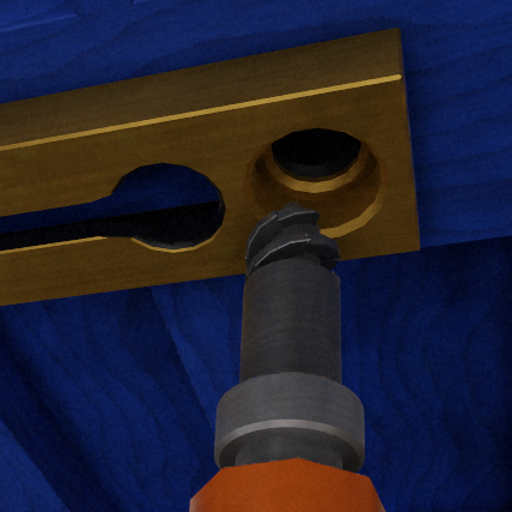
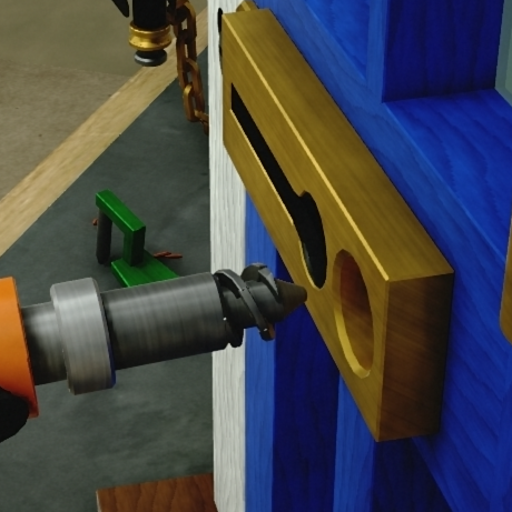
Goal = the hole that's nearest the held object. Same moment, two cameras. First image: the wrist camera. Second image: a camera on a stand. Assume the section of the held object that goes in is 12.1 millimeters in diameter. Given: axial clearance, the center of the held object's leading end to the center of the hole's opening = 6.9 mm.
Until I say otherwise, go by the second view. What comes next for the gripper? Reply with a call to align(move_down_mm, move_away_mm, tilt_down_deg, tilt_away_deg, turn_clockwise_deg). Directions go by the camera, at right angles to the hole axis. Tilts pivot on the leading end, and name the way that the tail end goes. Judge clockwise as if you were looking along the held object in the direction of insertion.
align(3.9, 0.1, -3, -2, 0)
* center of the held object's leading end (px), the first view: [293, 206]
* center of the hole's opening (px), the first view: [315, 185]
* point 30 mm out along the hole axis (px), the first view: [312, 358]
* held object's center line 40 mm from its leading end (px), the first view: [288, 477]
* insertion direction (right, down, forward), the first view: [0.08, -0.85, 0.52]
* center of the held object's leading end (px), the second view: [306, 293]
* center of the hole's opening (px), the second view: [354, 313]
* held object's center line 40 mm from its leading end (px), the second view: [48, 342]
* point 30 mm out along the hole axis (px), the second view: [161, 340]
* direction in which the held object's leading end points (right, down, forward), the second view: [0.98, -0.18, 0.05]
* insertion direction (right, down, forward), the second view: [0.99, -0.13, 0.08]
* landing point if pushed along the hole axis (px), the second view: [350, 287]
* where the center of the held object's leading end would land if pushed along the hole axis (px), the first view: [294, 169]
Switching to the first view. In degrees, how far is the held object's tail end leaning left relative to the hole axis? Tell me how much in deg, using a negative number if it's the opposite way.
0
